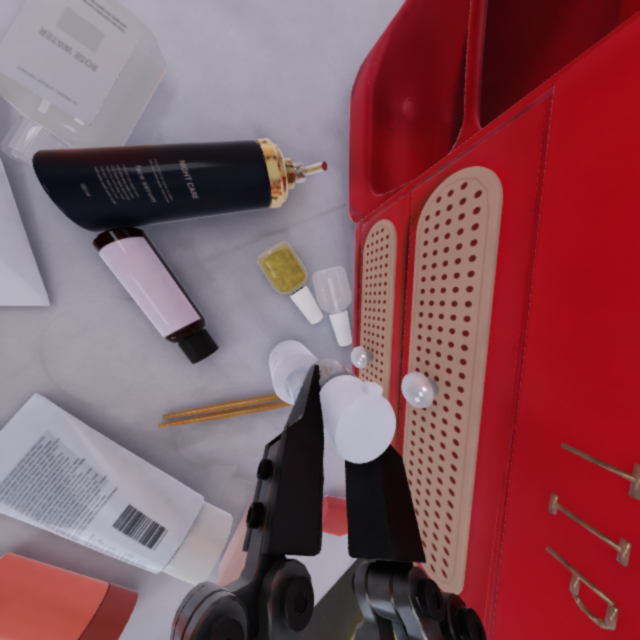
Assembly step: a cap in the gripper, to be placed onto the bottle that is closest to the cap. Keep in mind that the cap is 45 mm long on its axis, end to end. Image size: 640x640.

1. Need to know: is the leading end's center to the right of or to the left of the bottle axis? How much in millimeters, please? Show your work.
Leading end at [324, 380], bottle at [309, 396]
Gap along the axis ≈ 13.2 mm
Pushed straight on, it lands at [317, 372]
Its miss has a component of 8.4 px to the right
Scale that way ≈ 1.61 px/mm
Offset = 8.4 / 1.61 = 5.2 mm
=> Right, 5.2 mm
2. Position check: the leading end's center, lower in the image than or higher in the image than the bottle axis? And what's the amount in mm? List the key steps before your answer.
Leading end at [324, 380], bottle at [309, 396]
Gap along the axis ≈ 13.2 mm
Pushed straight on, it lands at [317, 372]
Its miss has a component of 22.7 px toward the top of the picture
Scale that way ≈ 1.59 px/mm
Offset = 22.7 / 1.59 = 14.3 mm
=> Higher, 14.3 mm
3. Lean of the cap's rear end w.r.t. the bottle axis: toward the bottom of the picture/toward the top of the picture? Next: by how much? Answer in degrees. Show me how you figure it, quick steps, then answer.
Leading end at [324, 380]
30 mm back along its center line: [348, 408]
If it were straight, that would be at [348, 410]
The difference has a component of 1.5 px toward the top of the picture
At about 2.36 px/mm, that's 1.5 / 2.36 = 0.6 mm
Its rear end leans asin(0.6 / 30) = 1° that way, so its leading end points toward the bottom of the picture
=> Up, 1 deg
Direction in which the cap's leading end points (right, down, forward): [-0.30, -0.08, 0.95]
